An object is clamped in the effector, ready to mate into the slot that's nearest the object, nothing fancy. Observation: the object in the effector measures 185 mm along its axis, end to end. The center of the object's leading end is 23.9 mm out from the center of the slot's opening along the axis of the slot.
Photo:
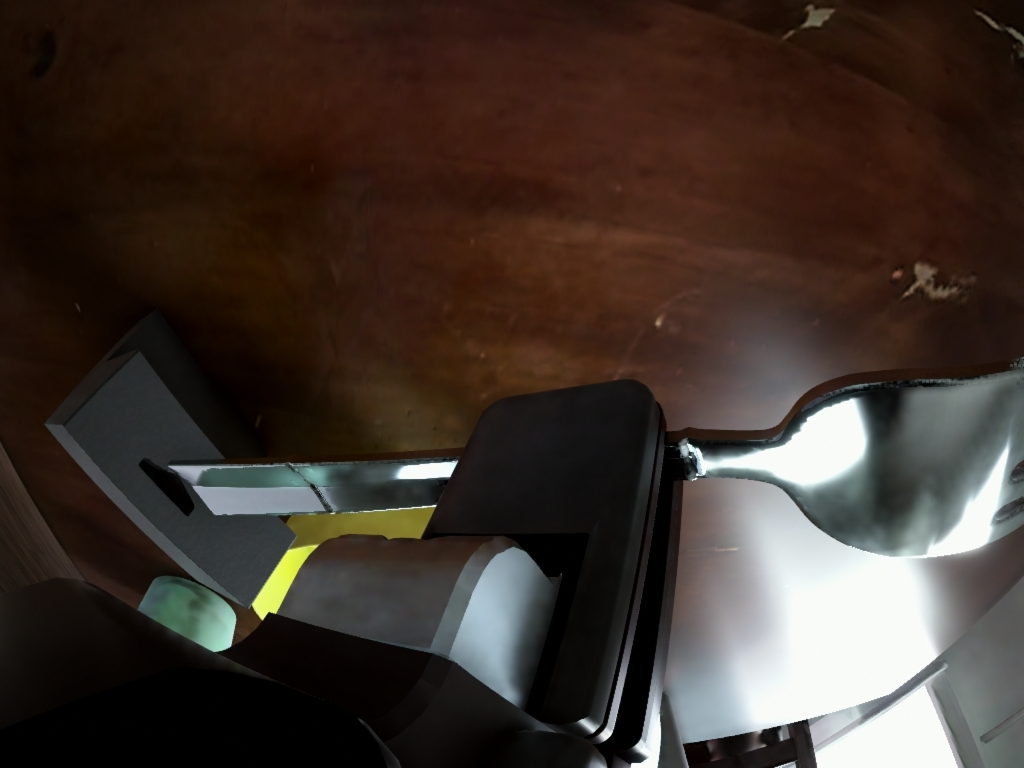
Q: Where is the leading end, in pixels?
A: [192, 486]
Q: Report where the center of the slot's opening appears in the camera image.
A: [170, 483]
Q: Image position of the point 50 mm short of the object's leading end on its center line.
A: [313, 484]
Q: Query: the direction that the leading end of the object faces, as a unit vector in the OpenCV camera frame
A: [-0.86, 0.15, 0.48]
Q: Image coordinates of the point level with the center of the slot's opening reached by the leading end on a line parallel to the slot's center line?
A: [160, 478]
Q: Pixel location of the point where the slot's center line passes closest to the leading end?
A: [203, 491]
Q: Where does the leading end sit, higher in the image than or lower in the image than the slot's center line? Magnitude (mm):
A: higher, 0.6 mm
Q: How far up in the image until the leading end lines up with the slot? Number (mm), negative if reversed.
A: -0.6
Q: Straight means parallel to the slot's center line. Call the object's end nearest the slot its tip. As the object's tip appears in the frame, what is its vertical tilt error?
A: Tip tilted down
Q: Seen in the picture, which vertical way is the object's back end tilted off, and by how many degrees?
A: Up, 6°
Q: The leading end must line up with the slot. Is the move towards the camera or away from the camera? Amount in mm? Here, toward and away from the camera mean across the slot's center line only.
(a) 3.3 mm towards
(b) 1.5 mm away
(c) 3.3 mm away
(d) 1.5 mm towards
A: c
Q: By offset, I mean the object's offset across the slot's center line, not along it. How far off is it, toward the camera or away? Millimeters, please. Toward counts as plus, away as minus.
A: +3.3 mm
